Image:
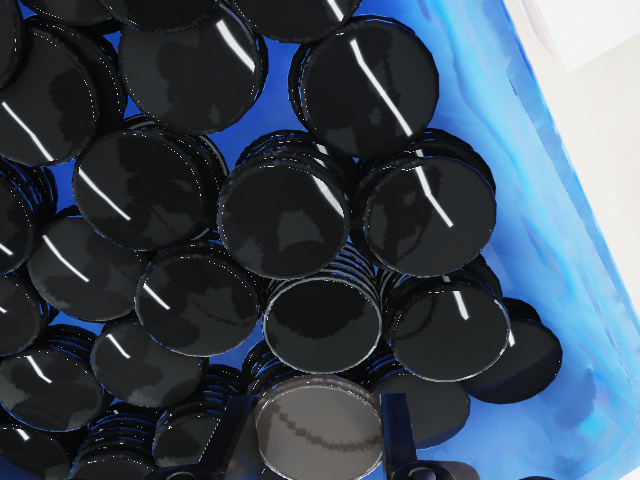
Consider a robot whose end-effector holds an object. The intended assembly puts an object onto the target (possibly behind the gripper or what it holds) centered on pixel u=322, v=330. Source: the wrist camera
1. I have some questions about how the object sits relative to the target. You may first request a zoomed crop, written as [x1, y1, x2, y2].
[190, 160, 510, 480]
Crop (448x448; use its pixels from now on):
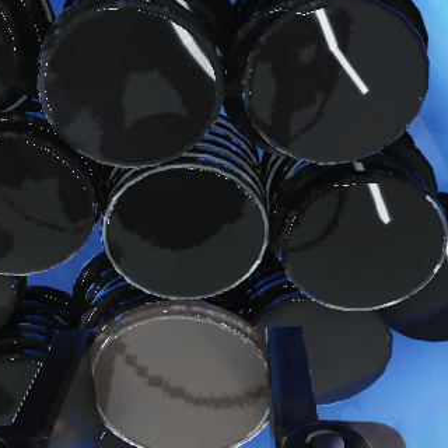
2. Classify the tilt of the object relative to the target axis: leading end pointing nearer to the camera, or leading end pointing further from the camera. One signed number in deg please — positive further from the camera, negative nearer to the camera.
2
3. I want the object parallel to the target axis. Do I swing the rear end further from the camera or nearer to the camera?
further
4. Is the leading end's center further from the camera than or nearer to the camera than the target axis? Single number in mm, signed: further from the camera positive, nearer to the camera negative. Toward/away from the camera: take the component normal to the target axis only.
9.3
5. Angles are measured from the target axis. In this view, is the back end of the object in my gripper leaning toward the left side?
Yes
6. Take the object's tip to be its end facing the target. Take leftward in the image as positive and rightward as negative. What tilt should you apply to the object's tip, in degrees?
4°
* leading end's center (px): x=182, y=376
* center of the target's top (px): x=185, y=239
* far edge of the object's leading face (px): x=183, y=446
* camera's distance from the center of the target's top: 18.4 cm
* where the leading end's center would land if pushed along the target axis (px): x=181, y=273
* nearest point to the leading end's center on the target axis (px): x=187, y=338
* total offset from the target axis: 9.4 mm
